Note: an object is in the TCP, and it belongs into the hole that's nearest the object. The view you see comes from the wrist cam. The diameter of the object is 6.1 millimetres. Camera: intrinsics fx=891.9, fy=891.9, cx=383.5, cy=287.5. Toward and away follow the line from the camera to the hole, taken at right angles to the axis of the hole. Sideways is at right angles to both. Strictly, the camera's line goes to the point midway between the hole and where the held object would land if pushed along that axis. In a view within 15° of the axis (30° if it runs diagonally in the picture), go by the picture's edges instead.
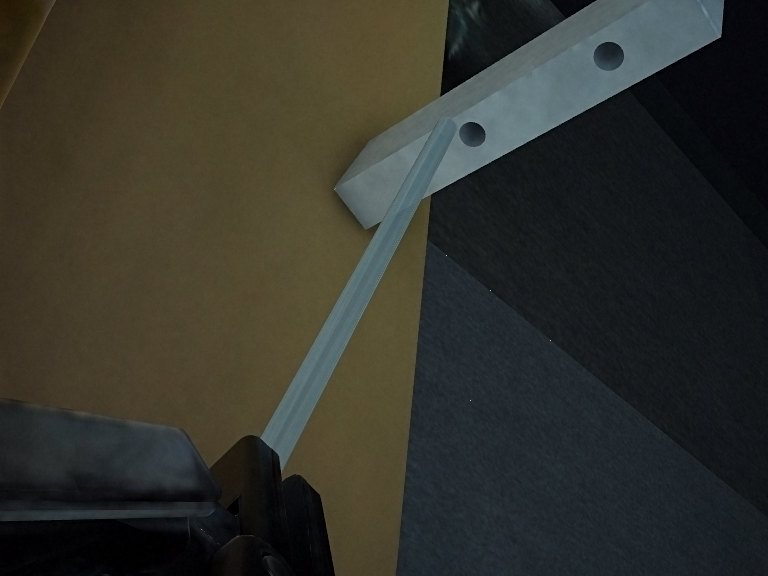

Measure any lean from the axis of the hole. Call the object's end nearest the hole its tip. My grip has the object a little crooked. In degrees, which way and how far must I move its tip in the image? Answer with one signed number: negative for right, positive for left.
-2°
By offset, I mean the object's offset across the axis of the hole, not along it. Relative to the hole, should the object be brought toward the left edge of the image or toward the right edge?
It should be brought toward the right edge.
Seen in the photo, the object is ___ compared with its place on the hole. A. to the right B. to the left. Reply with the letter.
B
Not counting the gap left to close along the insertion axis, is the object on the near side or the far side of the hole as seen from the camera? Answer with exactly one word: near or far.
near
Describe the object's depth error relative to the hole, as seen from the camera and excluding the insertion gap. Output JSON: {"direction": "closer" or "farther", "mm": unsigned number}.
{"direction": "closer", "mm": 1.6}
